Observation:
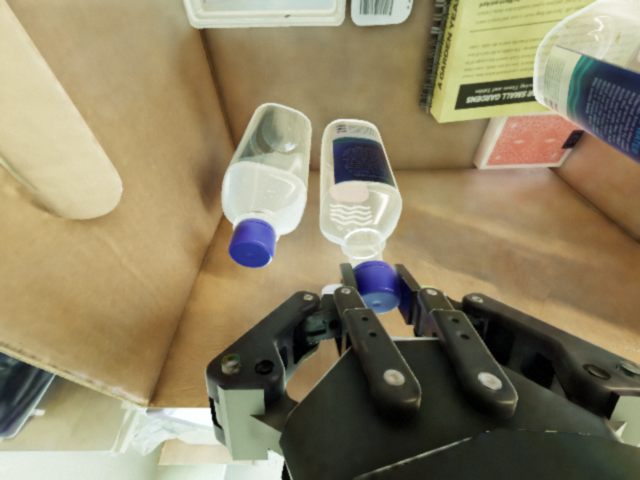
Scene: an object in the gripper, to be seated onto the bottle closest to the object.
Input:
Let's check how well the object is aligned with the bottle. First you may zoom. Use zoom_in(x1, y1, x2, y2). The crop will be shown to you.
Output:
zoom_in(330, 220, 450, 340)
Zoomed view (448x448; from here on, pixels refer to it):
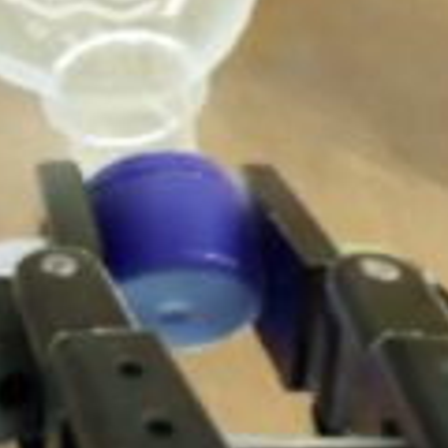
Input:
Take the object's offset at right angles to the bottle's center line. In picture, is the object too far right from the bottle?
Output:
Yes
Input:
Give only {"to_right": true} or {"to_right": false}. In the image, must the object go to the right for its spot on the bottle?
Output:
{"to_right": false}
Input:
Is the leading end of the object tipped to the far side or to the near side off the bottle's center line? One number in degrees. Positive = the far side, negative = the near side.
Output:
1
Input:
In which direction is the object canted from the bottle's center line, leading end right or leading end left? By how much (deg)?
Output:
0°
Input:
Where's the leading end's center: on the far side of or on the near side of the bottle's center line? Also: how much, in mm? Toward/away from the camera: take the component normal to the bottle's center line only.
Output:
6.7 mm to the near side
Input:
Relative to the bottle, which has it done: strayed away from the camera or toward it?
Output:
toward
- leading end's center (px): (156, 200)
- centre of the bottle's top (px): (134, 165)
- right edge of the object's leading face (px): (241, 190)
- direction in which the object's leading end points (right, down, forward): [0.02, -0.71, 0.70]
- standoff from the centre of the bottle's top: 13.3 mm
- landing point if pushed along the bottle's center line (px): (146, 141)
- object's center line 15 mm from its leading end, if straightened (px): (168, 276)
